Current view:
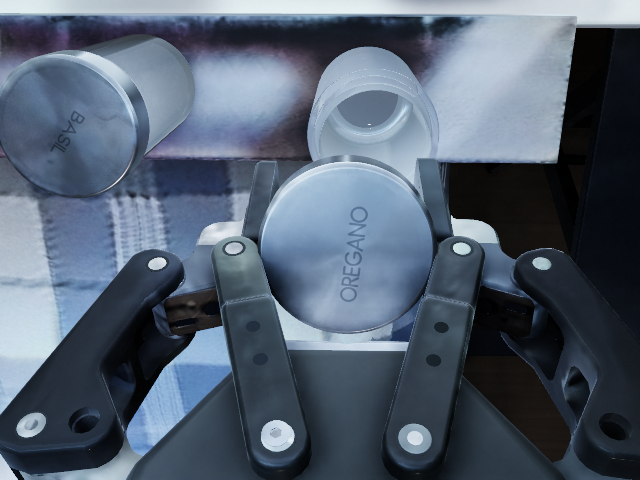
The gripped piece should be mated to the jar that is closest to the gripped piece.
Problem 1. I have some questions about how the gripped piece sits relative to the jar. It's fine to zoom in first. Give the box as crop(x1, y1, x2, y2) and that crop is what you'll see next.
crop(90, 60, 470, 440)
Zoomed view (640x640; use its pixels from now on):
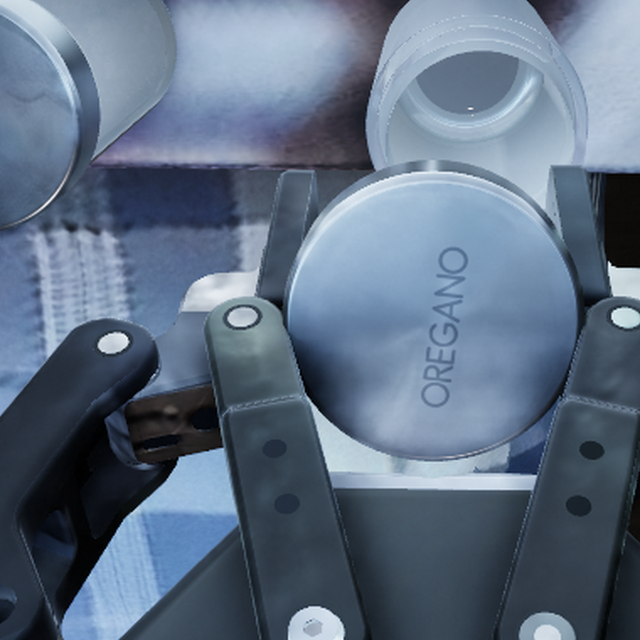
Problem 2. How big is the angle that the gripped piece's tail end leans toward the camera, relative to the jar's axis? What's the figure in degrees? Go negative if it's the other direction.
6
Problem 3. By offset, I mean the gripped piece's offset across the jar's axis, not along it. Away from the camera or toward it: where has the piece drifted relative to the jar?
Away from it
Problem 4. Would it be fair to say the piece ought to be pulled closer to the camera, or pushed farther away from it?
pulled
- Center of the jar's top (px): [479, 146]
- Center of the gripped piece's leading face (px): [432, 299]
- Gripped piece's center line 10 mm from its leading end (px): [432, 317]
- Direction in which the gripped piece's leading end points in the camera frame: [0.03, -0.28, 0.96]
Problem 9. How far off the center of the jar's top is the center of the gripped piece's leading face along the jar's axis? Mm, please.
Can't tell exactly when looking along the axis: about 17 to 38 mm. A look from the side would help.
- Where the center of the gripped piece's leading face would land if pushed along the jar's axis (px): [432, 231]
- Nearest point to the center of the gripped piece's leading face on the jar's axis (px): [489, 200]
